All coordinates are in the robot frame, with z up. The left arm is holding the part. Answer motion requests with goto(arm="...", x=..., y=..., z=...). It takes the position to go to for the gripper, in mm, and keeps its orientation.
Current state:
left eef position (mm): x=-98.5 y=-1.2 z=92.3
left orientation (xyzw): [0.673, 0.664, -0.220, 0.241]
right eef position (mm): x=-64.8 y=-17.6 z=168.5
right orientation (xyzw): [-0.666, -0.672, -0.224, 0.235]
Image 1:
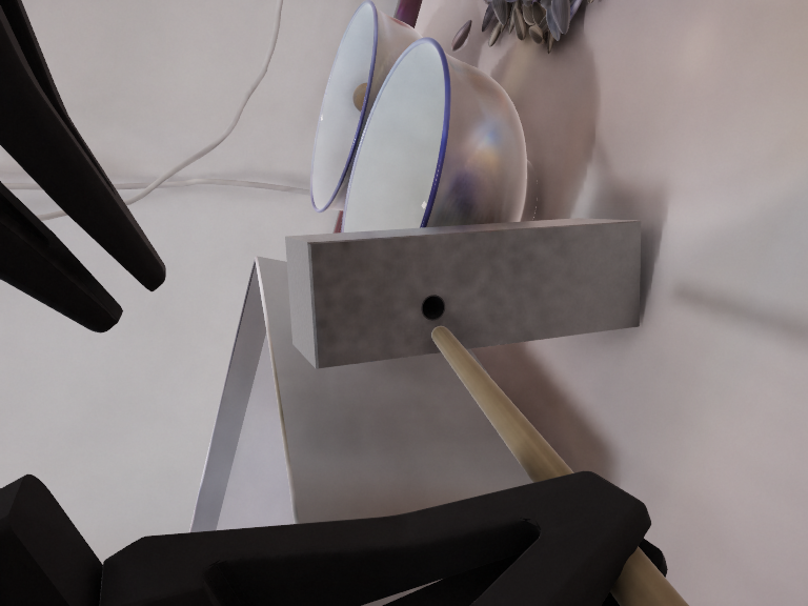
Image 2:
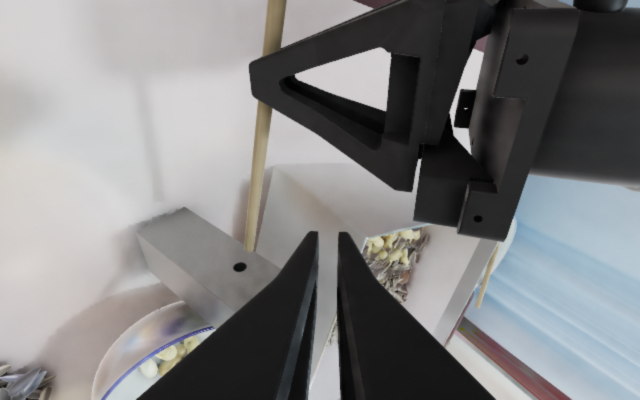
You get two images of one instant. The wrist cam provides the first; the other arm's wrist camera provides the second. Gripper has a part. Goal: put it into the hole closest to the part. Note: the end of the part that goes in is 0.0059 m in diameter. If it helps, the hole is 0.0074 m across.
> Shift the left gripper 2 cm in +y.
goto(arm="left", x=-98.5, y=18.8, z=92.3)
